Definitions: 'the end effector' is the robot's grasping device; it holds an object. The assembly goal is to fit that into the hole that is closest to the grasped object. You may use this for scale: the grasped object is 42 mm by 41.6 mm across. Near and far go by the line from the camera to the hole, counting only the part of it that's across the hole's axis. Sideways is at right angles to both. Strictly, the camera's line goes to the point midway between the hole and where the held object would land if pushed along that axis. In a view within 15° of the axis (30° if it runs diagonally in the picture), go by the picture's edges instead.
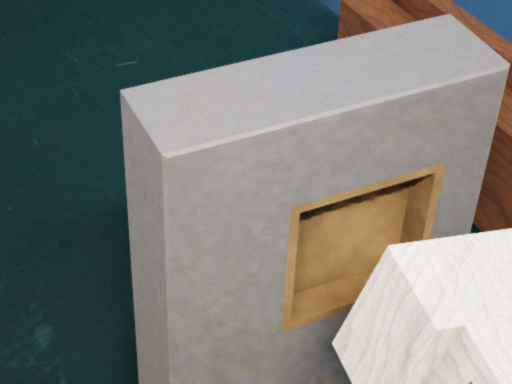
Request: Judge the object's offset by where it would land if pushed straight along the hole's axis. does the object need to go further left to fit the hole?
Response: yes
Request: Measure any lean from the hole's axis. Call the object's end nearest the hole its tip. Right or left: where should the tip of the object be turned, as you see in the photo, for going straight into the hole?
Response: left
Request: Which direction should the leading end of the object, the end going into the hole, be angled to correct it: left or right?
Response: left
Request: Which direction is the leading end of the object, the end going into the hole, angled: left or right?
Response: right
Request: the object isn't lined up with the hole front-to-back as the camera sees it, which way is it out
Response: forward, toward the camera
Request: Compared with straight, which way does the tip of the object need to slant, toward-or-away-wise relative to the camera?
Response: Away from the camera
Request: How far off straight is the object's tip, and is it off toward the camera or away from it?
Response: 6°, toward the camera
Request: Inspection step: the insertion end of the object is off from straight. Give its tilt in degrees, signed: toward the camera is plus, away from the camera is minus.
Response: 6°
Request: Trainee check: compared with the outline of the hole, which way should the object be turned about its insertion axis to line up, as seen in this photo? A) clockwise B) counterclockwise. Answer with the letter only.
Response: B
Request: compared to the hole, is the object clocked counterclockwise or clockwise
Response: clockwise
